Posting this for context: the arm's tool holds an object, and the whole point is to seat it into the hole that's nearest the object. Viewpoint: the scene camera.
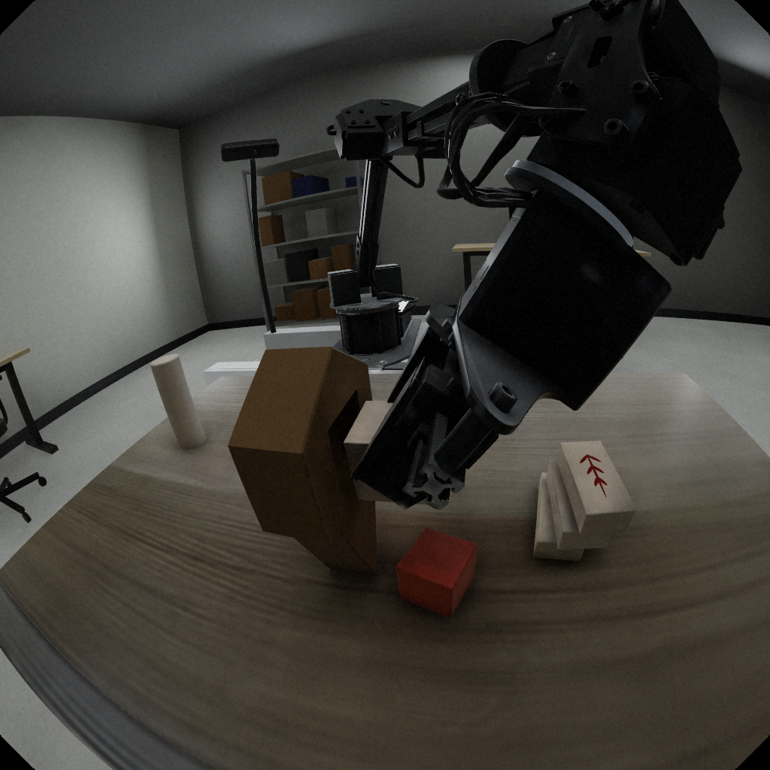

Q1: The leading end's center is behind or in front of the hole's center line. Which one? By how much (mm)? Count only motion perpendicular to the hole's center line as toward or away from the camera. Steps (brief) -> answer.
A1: Leading end at (361, 449), hole at (350, 443)
Gap along the axis ≈ 3.0 mm
Pushed straight in, it lands at (354, 448)
Its miss has a component of 4.7 px away from the viewer
Scale that way ≈ 0.86 px/mm
Offset = 4.7 / 0.86 = 5.5 mm
Answer: 5.5 mm behind
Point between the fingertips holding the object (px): (391, 459)
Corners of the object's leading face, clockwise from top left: (365, 400), (376, 454), (357, 499), (342, 442)
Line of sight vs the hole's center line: 70 degrees
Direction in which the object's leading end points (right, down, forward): [-0.96, 0.01, 0.27]
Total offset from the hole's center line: 5.8 mm
